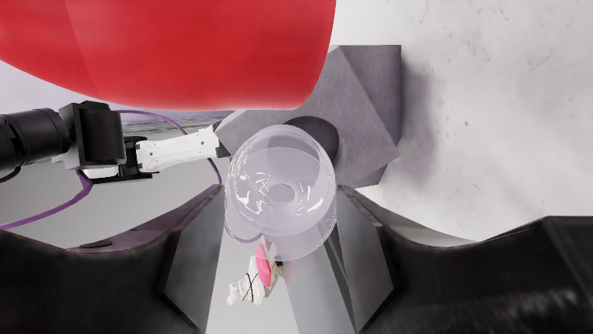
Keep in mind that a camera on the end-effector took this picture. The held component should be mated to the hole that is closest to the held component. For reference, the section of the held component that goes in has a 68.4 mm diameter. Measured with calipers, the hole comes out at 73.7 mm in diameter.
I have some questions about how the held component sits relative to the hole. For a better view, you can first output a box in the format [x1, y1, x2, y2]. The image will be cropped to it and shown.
[120, 30, 400, 310]
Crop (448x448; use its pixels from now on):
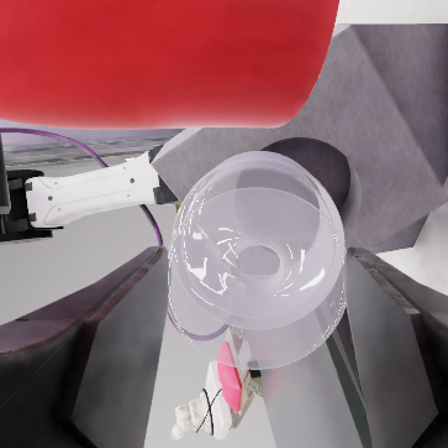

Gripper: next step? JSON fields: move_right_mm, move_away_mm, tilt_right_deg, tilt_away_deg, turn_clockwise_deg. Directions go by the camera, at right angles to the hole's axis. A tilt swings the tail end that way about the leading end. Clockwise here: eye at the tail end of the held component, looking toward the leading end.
{"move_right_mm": 22.3, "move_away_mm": 4.1, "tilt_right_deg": -1, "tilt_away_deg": 12, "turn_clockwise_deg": 0}

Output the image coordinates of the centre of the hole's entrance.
(298, 200)

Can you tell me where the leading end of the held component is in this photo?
(259, 216)

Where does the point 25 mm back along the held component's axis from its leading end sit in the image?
(259, 225)

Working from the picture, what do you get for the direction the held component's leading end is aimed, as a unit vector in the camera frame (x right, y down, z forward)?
[-0.04, -0.18, 0.98]

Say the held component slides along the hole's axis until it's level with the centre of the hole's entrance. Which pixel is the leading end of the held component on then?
(259, 199)

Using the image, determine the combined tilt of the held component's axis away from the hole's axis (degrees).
12°
